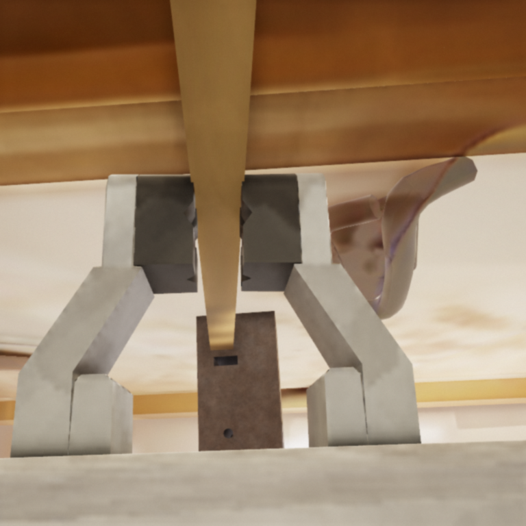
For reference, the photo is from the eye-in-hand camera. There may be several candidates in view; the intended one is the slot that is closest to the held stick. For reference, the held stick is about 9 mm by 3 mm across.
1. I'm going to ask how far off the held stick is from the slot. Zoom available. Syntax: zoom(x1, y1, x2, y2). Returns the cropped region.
zoom(170, 290, 270, 390)
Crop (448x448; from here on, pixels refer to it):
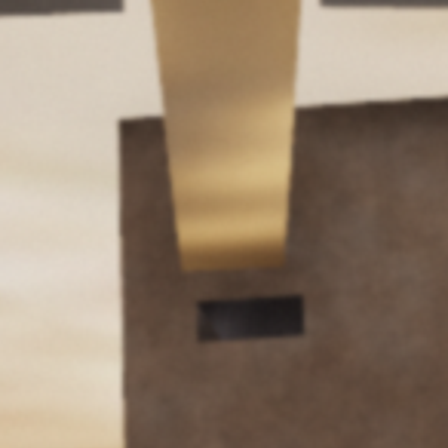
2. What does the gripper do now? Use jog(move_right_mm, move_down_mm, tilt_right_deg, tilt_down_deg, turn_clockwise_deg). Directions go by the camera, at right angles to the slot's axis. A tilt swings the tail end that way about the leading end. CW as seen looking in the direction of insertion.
jog(0.8, 4.3, -6, -1, 0)
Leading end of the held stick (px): (232, 252)
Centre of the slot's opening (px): (250, 318)
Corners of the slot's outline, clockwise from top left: (196, 301), (302, 294), (304, 335), (197, 342)
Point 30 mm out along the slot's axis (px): (209, 247)
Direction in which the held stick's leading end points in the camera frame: [-0.06, 0.33, 0.94]
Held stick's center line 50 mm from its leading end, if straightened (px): (151, 101)
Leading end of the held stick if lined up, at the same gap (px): (239, 300)
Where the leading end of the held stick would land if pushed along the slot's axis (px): (242, 271)
